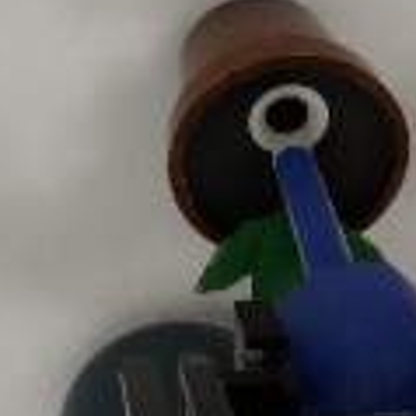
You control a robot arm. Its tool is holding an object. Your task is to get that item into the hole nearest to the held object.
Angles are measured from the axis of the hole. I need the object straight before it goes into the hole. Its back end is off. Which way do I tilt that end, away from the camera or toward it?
Away from the camera.

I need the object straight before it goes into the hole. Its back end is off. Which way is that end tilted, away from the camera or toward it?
Toward the camera.

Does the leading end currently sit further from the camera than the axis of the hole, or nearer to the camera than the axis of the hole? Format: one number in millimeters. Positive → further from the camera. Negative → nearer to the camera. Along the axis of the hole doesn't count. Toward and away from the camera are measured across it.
+6.3

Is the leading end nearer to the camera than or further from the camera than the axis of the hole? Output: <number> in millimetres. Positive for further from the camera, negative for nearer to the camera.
+6.3

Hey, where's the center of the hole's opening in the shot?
[288, 120]

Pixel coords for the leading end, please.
[288, 147]

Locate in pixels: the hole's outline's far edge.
[296, 142]

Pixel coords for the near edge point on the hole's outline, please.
[280, 98]

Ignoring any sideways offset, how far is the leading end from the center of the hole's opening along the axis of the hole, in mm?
3.1 mm

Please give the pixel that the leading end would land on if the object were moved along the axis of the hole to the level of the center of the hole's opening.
[286, 141]
